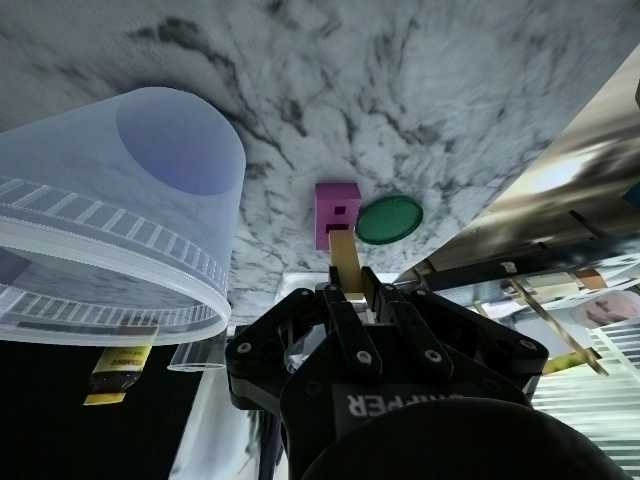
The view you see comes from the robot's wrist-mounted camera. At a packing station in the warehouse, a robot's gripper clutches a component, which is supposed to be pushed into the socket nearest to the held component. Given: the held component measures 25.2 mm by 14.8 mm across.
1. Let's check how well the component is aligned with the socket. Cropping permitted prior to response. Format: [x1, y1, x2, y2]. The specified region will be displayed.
[270, 210, 390, 330]
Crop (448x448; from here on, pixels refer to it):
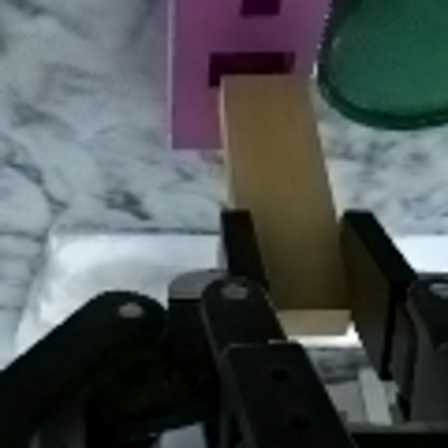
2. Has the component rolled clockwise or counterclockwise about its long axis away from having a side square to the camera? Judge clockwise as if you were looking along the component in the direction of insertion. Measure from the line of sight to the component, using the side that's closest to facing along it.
clockwise
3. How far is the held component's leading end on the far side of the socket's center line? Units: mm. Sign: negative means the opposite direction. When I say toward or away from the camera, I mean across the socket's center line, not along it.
0.8
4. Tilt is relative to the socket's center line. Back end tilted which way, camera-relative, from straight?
Toward the camera.
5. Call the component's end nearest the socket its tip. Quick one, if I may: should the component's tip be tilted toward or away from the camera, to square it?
Toward
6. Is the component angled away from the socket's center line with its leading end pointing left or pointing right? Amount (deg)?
right, 1 degree
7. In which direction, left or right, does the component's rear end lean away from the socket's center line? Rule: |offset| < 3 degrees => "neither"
neither
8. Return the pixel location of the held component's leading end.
x=261, y=90
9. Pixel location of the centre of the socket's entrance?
x=251, y=69
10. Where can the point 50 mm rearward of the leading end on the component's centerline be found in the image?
x=284, y=234
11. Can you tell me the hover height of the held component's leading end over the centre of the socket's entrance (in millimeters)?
8.2 mm
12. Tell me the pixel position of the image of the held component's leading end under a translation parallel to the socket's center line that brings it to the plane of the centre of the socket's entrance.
x=257, y=70
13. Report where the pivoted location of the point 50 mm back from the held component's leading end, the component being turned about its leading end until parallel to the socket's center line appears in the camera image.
x=287, y=239
